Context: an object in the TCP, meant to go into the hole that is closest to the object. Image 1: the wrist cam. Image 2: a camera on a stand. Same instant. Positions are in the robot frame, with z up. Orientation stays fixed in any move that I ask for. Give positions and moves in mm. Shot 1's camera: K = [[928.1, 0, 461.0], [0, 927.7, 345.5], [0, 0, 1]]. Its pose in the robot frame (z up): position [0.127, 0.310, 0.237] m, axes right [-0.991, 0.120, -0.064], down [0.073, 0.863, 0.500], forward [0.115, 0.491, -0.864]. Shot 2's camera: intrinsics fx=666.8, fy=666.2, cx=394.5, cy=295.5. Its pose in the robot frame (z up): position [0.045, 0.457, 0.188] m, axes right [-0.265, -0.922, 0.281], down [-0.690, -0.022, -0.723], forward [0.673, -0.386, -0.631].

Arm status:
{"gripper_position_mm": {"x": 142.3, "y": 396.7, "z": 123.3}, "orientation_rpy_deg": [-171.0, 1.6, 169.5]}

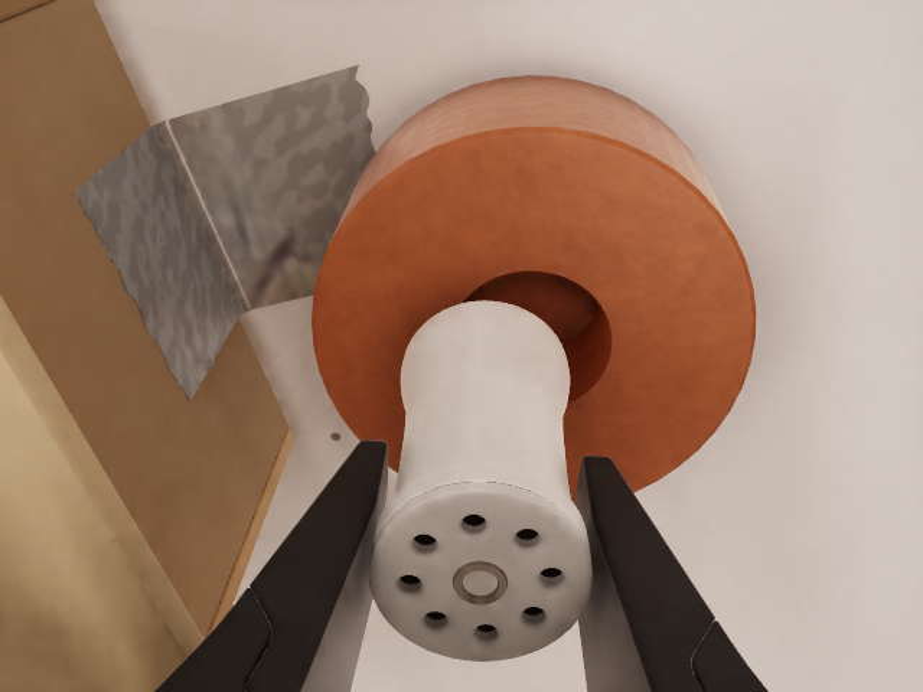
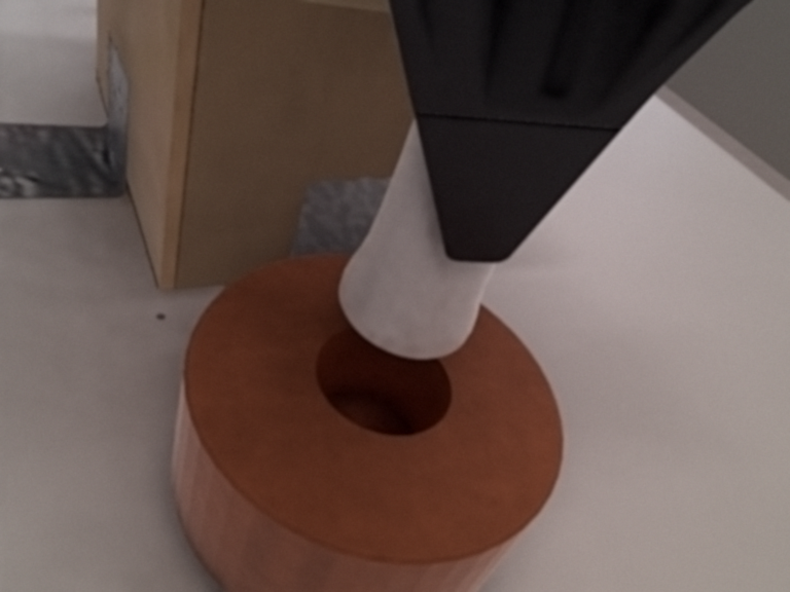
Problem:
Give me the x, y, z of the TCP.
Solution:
{"x": 142.3, "y": 396.7, "z": 123.3}

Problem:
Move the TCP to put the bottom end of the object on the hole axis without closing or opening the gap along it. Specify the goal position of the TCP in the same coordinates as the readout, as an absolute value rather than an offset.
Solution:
{"x": 134.3, "y": 399.4, "z": 123.3}

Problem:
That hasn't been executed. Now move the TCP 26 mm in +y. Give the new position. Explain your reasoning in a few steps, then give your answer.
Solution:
Now at {"x": 142.3, "y": 396.7, "z": 123.3}
Move by {"x": 0.0, "y": 26.0, "z": 0.0}
x: 142.3 + 0.0 = 142.3
y: 396.7 + 26.0 = 422.7
z: 123.3 + 0.0 = 123.3
=> {"x": 142.3, "y": 422.7, "z": 123.3}
